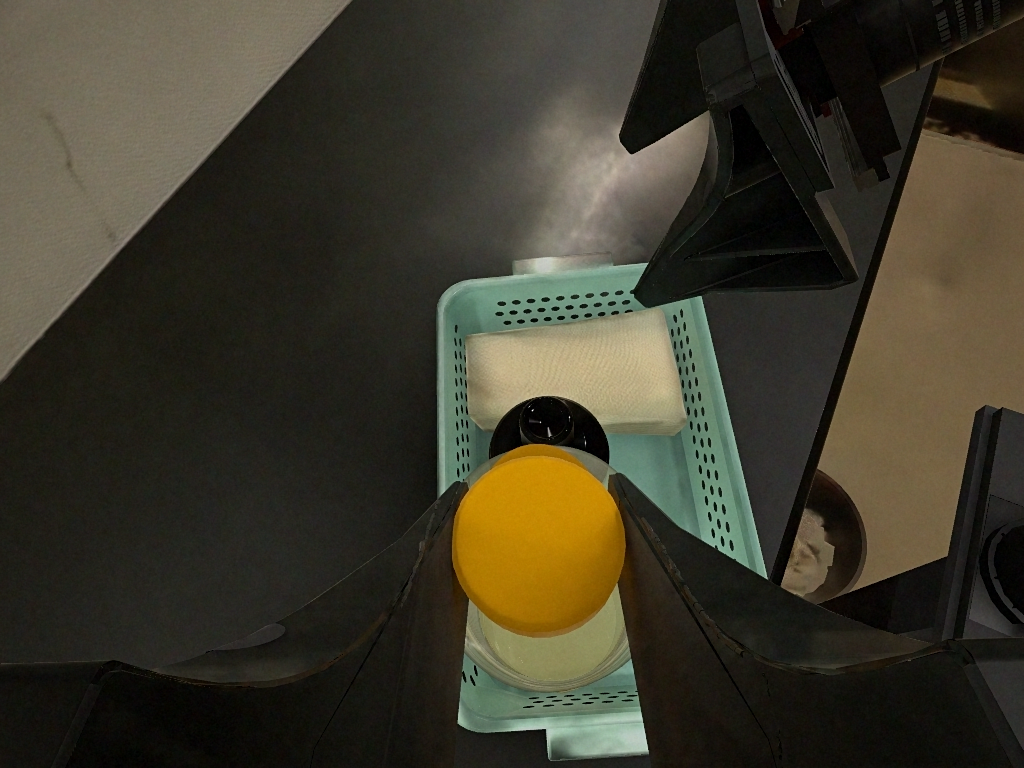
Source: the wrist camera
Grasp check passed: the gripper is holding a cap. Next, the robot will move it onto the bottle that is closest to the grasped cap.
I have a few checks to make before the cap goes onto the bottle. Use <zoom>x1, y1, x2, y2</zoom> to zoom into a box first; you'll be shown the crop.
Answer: <zoom>290, 258, 800, 768</zoom>
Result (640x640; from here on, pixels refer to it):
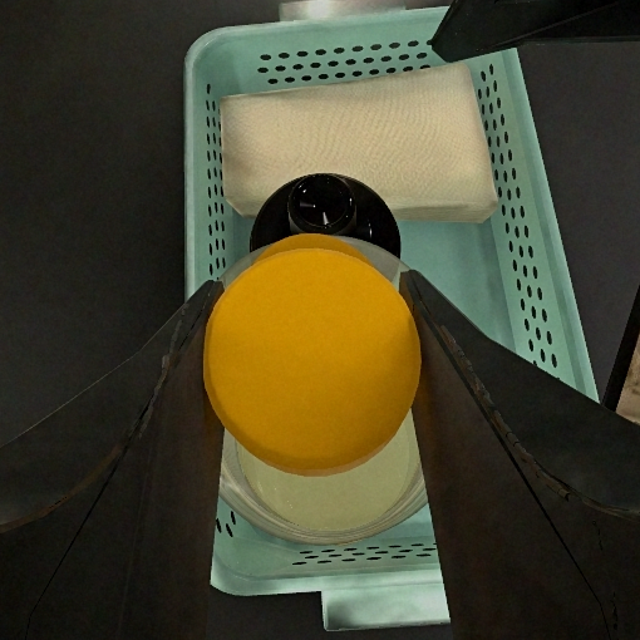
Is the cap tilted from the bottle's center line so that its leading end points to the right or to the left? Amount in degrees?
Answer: left, 0.2 degrees
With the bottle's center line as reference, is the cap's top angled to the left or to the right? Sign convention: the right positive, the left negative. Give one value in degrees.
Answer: 0.2
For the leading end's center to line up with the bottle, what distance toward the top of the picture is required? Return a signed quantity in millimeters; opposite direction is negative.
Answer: 17.6
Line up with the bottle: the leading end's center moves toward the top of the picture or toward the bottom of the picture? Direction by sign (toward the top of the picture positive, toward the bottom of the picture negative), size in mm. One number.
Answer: 17.6
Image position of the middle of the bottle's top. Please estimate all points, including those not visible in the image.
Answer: [309, 297]
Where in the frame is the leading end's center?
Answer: [313, 370]
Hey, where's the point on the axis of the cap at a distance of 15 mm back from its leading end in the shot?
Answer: [309, 350]
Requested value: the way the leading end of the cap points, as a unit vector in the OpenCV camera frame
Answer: [0.07, 0.44, 0.90]
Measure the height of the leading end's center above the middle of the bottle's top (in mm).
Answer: 17.8 mm
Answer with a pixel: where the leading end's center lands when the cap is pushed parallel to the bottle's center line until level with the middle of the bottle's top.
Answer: [316, 389]
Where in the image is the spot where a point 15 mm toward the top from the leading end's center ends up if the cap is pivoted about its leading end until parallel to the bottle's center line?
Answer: [309, 349]
